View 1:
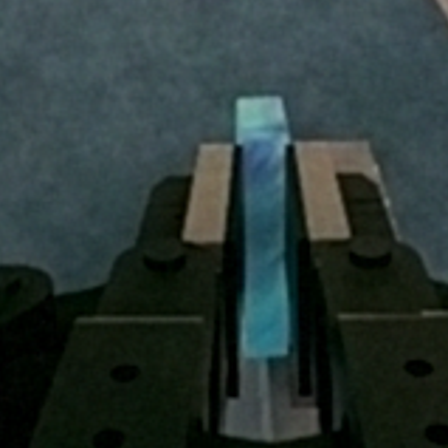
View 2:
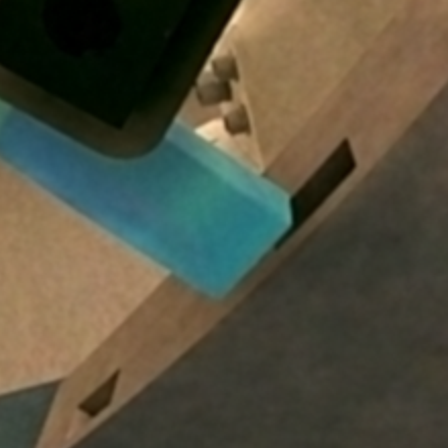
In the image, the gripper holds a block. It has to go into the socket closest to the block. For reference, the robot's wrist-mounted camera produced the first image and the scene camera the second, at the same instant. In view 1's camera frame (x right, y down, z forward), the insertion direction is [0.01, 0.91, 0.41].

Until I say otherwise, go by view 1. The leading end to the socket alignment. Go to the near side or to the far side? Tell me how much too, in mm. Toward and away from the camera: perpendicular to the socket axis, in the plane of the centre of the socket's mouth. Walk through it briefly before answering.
View 1: leading end at (262,330), socket at (313,374)
View 2: leading end at (254,248), socket at (312,194)
Let g be the gap along the axis, d the offset away from view 1's camera, and s the offset to the right in view 1
s ≈ -8.9 mm
In view 1 it looks 7.1 mm out along the axis: 0.76 g + 0.65 d + 0.02 s = 7.1
In view 2 it looks 9.6 mm across the axis (down is positive): 0.9 d - 0.44 s = 9.6
Solving: g = 4.2 mm, d = 6.3 mm
=> near side, 6.3 mm
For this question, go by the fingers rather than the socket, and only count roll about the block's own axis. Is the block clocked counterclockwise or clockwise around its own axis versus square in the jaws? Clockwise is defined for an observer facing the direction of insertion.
counterclockwise
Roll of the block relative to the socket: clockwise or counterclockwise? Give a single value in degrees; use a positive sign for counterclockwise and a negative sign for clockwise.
1
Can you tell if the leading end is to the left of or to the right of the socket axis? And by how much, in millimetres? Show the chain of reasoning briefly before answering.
Leading end at (262,330), socket at (313,374)
Gap along the axis ≈ 4.2 mm
Pushed straight in, it lands at (263,349)
Its miss has a component of 50.7 px left
Scale that way ≈ 5.7 px/mm
Offset = 50.7 / 5.7 = 8.9 mm
=> left, 8.9 mm
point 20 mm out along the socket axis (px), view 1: (315,277)
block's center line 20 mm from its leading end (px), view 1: (262,233)
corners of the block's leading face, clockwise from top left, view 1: (239,306), (279,304), (287,356), (244,359)
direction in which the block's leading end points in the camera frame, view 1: [0.00, 0.91, 0.41]
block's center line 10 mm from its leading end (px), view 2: (189,206)
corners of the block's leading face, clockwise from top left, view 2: (290,193), (293,224), (218,302), (221,268)
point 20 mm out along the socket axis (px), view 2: (190,110)
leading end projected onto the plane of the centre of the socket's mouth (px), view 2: (280,264)
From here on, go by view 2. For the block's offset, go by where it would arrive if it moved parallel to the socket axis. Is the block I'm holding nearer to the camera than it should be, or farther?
It's nearer than it should be.
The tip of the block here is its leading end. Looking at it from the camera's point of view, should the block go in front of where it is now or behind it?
behind
